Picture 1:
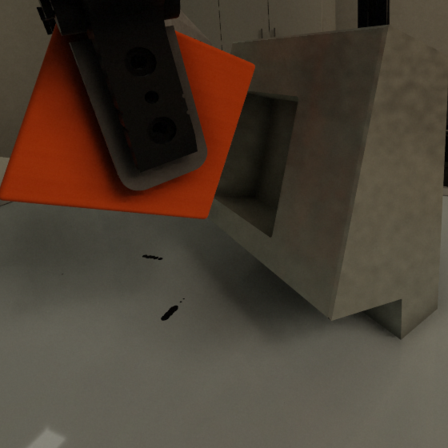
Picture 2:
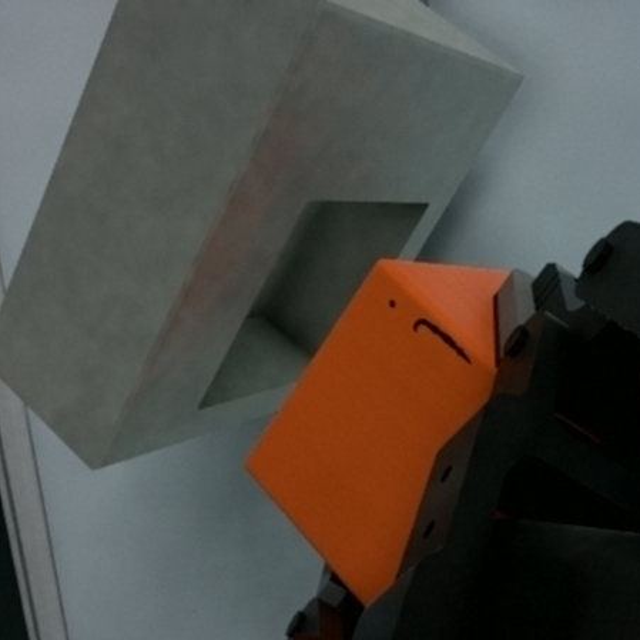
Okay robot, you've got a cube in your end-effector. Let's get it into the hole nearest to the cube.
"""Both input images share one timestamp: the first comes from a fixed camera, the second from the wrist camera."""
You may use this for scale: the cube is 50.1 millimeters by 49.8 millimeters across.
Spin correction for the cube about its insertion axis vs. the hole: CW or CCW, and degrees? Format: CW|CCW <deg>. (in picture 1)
CCW 2.0

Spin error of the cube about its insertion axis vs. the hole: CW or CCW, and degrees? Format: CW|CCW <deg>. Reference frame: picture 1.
CW 2.0

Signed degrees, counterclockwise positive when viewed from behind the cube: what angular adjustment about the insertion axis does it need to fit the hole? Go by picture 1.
+2.0

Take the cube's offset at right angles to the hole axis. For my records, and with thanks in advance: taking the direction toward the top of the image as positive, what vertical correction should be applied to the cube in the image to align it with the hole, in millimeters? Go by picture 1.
-7 mm

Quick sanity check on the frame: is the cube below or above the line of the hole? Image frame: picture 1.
Above

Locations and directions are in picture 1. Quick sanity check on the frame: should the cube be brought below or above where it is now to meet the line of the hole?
Below

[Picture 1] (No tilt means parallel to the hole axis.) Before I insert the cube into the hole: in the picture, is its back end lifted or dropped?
Lifted

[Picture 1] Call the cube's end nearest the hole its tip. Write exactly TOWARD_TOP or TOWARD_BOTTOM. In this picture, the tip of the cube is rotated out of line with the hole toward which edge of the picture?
TOWARD_BOTTOM

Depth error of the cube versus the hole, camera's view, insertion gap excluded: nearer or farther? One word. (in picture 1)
nearer
